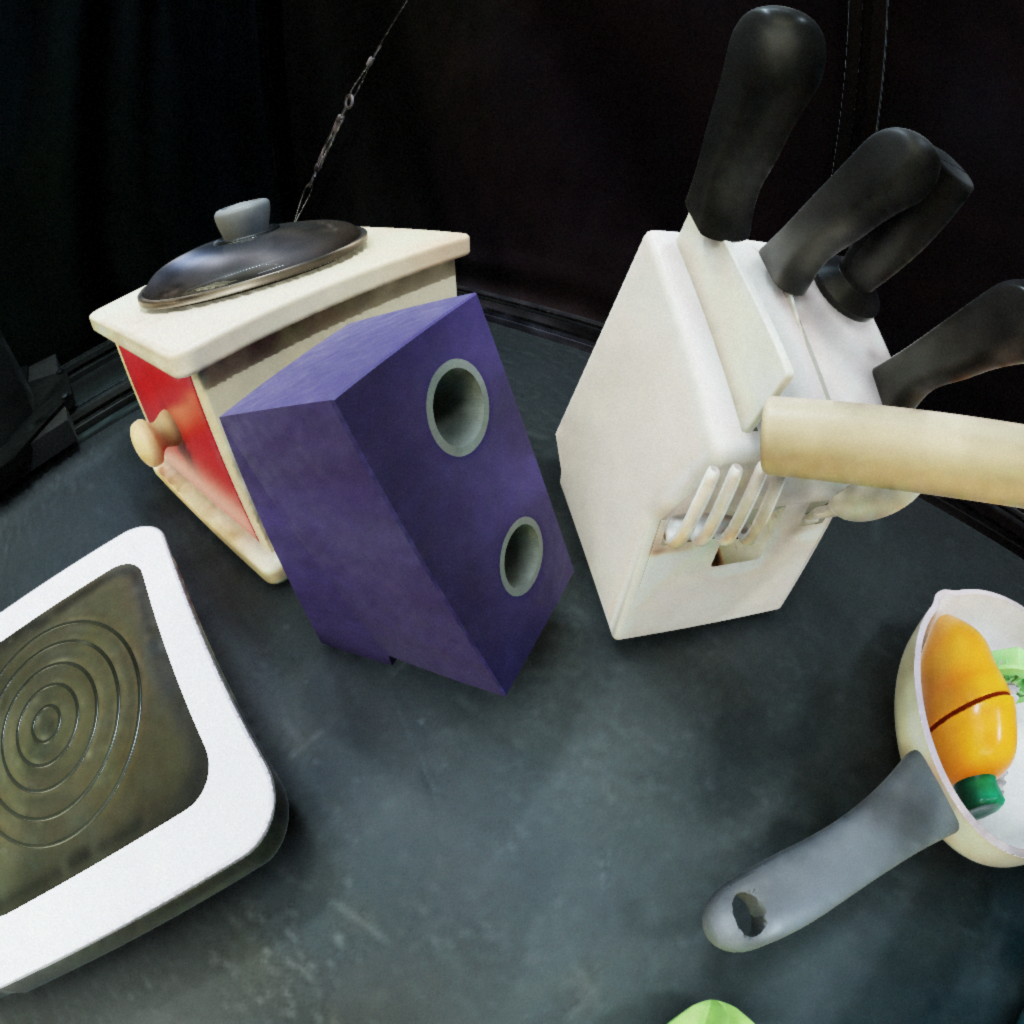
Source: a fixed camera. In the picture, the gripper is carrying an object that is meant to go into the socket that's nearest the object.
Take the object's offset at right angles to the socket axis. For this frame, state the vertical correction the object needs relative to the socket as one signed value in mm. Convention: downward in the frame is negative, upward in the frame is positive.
+6 mm
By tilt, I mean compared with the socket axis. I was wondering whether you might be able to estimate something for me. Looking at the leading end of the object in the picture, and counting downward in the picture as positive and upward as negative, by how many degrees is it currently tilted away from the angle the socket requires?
-1.6°
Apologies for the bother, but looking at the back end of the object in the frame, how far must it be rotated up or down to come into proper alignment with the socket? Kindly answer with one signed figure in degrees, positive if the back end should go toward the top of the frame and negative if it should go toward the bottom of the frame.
+1.6°
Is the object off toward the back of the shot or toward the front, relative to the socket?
Toward the back
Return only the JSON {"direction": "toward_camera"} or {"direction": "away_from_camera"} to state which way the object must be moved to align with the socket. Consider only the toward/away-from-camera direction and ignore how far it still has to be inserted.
{"direction": "toward_camera"}
